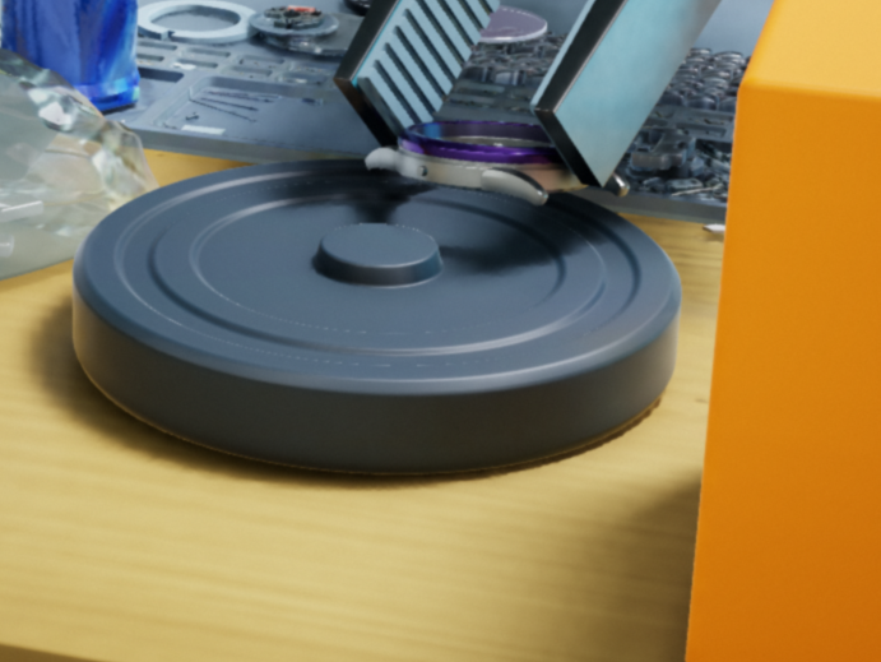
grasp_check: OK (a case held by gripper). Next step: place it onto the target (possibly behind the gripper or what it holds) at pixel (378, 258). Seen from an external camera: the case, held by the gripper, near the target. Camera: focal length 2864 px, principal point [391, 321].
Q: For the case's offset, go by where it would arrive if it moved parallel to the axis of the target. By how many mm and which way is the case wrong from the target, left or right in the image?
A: 22 mm right
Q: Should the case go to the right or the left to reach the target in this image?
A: The left
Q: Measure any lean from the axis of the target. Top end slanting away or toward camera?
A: away
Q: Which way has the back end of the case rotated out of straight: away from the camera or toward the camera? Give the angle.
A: Away from the camera, 11°
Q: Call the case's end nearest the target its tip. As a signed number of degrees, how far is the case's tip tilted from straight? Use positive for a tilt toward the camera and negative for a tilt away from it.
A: +11°
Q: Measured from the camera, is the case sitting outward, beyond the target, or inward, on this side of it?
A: Outward
